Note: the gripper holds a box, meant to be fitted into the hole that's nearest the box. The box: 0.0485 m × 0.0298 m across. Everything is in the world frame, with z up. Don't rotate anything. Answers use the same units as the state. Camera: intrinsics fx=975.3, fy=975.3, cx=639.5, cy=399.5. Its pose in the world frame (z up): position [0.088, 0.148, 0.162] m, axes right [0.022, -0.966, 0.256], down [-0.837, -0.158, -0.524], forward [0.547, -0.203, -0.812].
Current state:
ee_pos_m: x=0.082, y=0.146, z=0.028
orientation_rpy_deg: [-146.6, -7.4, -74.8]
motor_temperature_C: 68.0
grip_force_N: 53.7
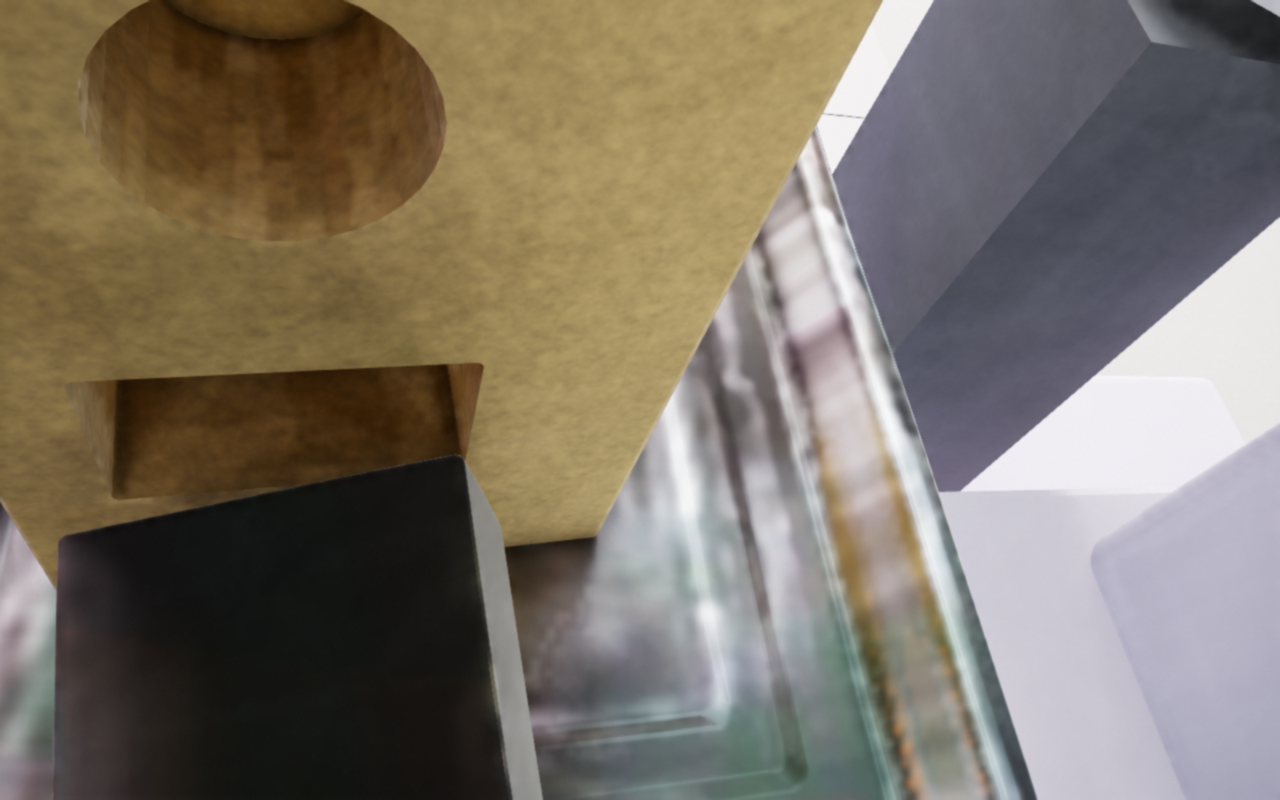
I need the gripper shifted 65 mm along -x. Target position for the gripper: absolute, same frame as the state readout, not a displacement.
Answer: x=0.017, y=0.146, z=0.028
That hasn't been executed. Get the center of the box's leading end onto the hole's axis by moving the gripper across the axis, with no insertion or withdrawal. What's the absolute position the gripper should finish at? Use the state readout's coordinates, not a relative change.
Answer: x=0.082, y=0.146, z=0.030
